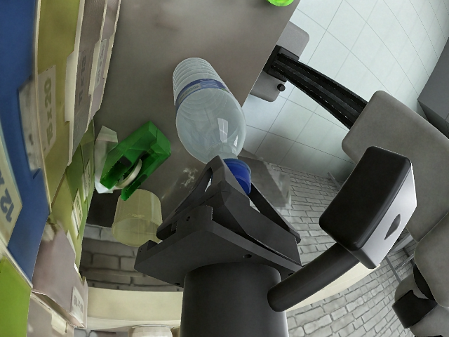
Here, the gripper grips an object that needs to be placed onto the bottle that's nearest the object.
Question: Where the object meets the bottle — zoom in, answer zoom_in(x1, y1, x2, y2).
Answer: zoom_in(180, 110, 280, 210)
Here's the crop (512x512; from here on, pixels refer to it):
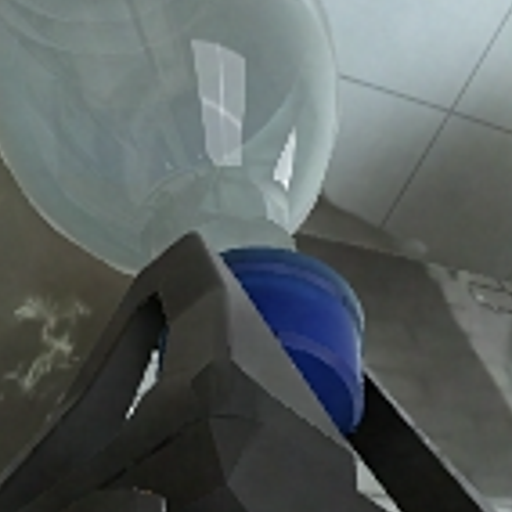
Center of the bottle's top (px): (231,270)
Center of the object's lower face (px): (260,327)
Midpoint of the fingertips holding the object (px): (248,314)
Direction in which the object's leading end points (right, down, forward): [0.04, -0.65, 0.76]
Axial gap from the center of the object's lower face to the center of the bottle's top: 22.9 mm
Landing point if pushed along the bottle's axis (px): (229,246)
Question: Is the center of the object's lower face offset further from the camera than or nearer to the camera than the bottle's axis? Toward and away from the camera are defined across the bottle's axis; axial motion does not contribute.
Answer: Nearer
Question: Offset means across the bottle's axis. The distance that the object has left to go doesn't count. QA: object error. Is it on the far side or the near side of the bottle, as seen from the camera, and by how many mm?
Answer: Near side, 5.9 mm
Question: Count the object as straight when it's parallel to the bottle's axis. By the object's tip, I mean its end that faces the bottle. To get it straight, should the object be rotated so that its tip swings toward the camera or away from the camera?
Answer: Toward the camera
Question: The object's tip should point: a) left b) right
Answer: a
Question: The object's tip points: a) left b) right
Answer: b
